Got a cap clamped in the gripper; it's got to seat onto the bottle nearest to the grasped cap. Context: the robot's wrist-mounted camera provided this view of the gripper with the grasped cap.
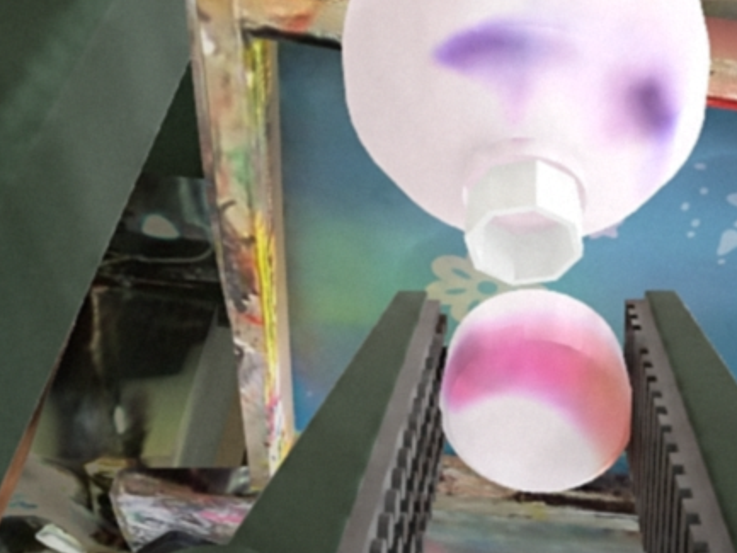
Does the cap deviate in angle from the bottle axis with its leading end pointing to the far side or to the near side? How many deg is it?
far side, 30 degrees
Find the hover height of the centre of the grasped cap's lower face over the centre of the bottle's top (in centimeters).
3.41 cm
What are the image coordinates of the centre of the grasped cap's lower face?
(535, 369)
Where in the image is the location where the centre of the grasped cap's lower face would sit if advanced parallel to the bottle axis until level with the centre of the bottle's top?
(537, 213)
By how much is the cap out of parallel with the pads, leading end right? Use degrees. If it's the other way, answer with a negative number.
0
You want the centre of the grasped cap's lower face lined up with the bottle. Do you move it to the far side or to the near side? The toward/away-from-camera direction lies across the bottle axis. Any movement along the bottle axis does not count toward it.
far side
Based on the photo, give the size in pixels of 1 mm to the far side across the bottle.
3.6
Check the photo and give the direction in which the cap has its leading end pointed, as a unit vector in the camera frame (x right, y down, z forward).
[0.03, -0.33, 0.94]
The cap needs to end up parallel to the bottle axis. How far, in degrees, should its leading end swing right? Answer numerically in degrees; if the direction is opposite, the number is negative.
0
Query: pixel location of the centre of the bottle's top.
(523, 247)
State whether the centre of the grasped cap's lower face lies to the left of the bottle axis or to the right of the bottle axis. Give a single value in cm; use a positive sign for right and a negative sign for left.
0.24
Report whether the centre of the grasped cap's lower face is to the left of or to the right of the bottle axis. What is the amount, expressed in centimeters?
right, 0.24 cm
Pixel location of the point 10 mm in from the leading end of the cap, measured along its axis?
(535, 399)
